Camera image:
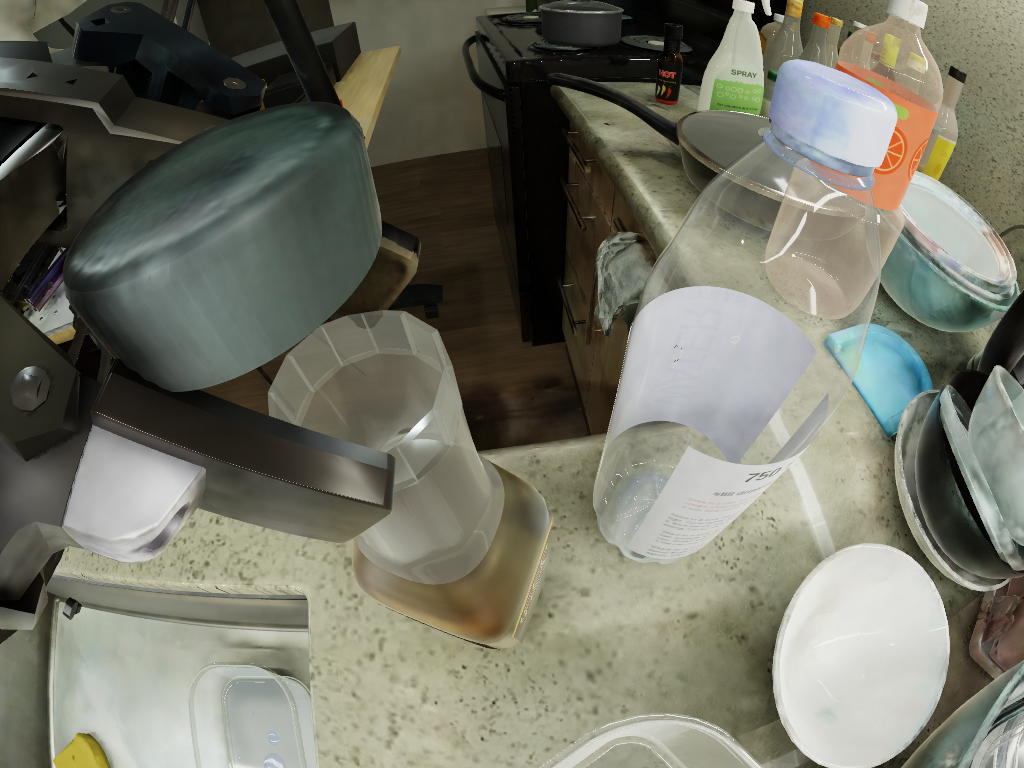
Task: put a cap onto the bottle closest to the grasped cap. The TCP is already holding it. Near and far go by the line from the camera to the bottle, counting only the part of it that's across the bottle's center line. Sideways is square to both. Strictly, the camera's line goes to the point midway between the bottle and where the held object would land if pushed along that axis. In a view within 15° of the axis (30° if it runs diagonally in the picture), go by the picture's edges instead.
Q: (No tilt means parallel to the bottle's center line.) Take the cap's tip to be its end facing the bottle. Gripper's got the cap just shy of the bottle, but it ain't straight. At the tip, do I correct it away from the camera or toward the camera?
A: Toward

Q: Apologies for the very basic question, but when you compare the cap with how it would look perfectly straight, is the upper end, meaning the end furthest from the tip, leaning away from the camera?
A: No

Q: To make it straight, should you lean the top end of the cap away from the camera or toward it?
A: away

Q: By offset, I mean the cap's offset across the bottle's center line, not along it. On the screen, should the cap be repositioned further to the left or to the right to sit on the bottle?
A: It should be repositioned further to the right.

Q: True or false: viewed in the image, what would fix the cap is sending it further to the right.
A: True
